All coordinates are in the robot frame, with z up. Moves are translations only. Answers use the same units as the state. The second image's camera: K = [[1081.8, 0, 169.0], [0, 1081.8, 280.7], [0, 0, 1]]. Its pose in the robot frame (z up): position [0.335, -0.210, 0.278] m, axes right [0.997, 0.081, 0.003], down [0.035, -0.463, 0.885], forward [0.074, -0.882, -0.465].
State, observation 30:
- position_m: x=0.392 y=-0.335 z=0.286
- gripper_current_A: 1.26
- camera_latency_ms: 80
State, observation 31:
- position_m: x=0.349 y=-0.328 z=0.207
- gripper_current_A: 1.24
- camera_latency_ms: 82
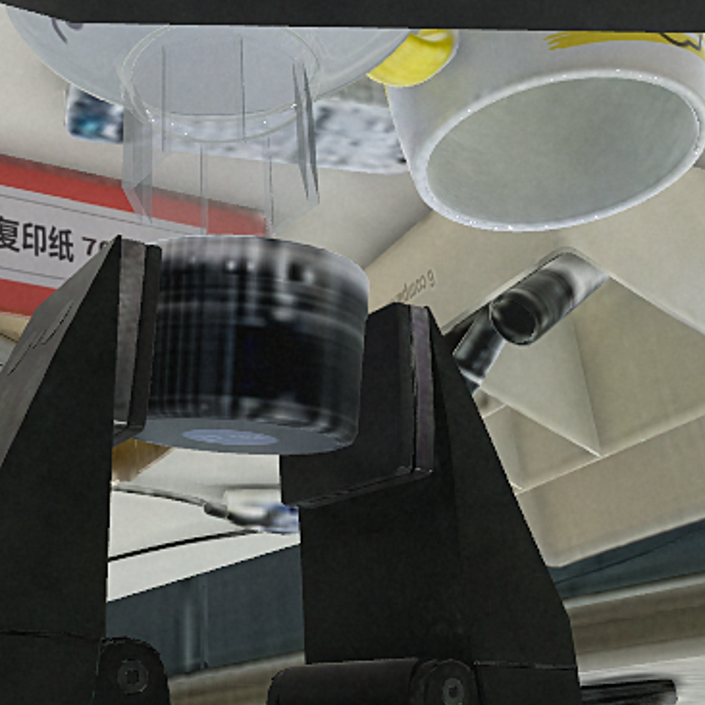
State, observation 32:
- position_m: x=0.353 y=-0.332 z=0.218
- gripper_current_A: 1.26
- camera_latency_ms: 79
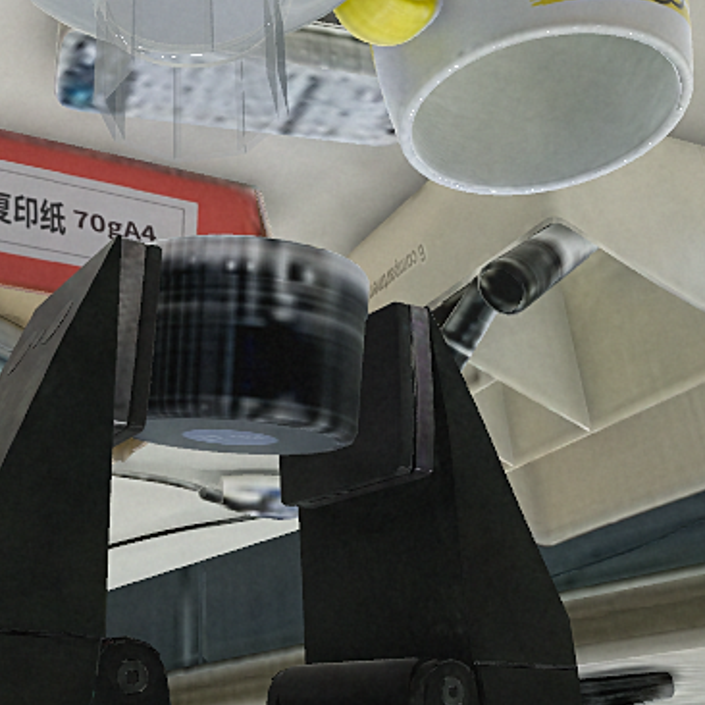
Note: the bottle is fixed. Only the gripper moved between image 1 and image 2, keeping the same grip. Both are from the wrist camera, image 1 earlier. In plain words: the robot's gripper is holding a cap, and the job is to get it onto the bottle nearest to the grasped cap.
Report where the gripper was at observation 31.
x=0.349 y=-0.328 z=0.207

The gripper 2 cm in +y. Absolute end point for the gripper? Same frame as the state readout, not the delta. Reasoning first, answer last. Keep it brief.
Now at x=0.353 y=-0.332 z=0.218
Move by x=0.000 y=0.020 z=0.000
x: 0.353 + 0.000 = 0.353
y: -0.332 + 0.020 = -0.312
z: 0.218 + 0.000 = 0.218
Answer: x=0.353 y=-0.312 z=0.218
